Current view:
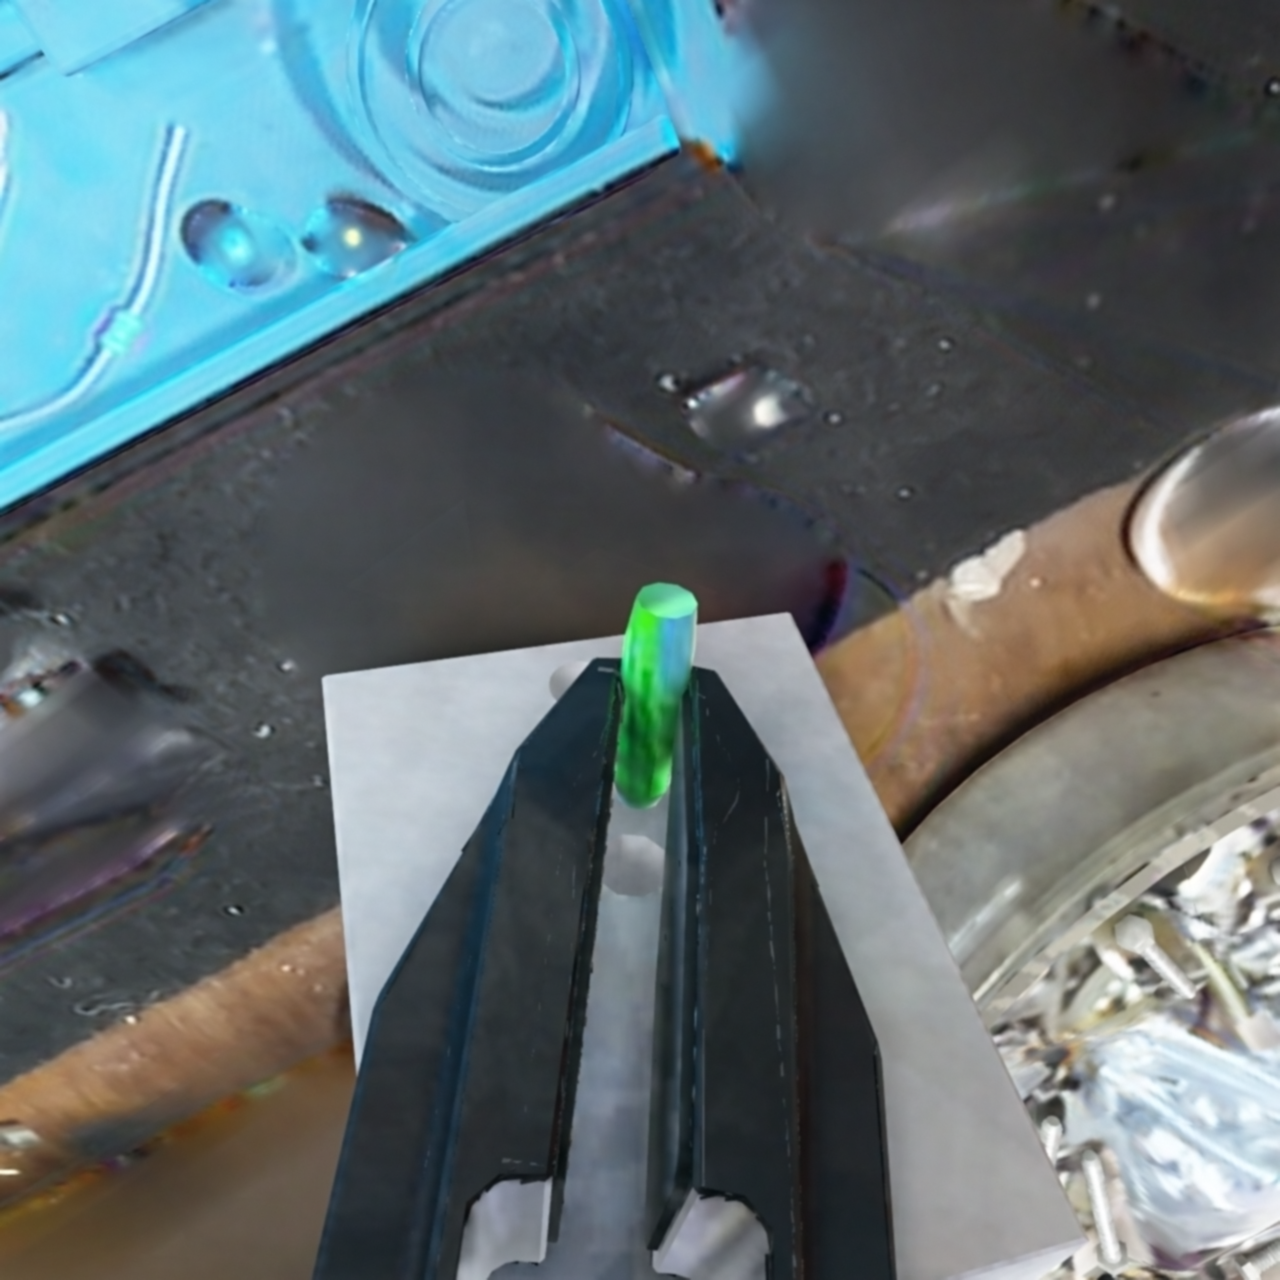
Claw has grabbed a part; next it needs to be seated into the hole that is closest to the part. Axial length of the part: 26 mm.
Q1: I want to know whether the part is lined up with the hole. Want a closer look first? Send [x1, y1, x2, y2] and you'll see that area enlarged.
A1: [310, 620, 810, 1120]
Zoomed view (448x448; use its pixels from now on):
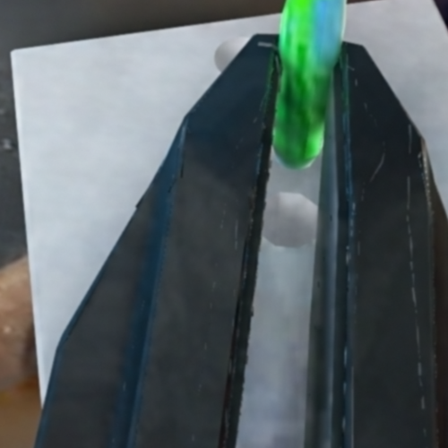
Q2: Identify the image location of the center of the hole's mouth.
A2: [288, 219]
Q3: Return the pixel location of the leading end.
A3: [293, 155]
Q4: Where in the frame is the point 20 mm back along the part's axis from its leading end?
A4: [316, 29]
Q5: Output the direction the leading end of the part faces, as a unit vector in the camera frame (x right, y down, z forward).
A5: [-0.12, 0.79, 0.60]
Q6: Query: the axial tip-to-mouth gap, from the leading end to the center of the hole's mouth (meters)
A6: 0.0230 m
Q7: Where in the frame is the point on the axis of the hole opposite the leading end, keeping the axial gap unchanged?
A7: [302, 124]
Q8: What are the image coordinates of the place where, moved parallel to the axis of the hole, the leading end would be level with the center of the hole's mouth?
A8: [281, 249]
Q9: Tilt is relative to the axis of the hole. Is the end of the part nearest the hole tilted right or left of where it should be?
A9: left
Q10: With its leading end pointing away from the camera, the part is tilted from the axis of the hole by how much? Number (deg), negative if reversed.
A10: -10
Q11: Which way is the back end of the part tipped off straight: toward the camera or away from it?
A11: The back end is tipped away from the camera.
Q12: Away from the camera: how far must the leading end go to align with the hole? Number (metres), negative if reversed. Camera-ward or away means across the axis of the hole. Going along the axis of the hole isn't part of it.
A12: +0.0049
